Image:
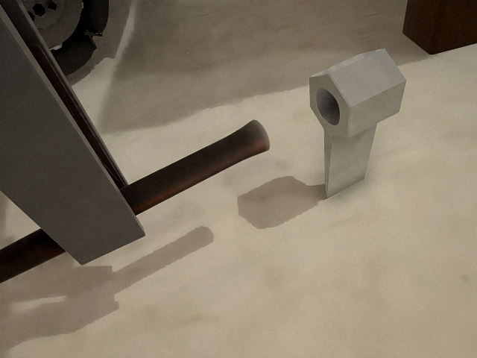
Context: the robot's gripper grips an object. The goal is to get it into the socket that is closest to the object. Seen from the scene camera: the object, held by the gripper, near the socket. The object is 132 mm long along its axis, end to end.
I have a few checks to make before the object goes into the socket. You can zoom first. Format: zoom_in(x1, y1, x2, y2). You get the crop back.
zoom_in(140, 10, 360, 230)
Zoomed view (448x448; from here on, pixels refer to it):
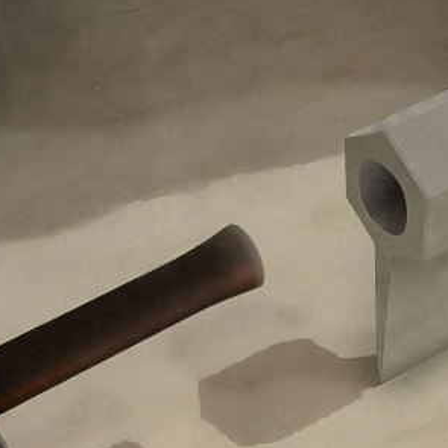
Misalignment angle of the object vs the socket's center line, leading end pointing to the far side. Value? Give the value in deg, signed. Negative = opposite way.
0
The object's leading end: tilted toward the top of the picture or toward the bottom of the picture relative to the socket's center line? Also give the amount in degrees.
up, 1 deg
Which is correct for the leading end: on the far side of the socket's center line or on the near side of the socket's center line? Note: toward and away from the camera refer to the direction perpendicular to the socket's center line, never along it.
far side
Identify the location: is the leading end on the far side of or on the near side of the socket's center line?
far side
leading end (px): (252, 252)
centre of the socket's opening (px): (382, 198)
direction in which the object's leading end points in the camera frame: [0.88, -0.46, 0.16]
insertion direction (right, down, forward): [0.88, -0.44, 0.16]
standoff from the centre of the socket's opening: 25 mm
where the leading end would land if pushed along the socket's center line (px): (376, 193)
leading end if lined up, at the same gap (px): (256, 257)
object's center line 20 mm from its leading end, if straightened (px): (146, 302)
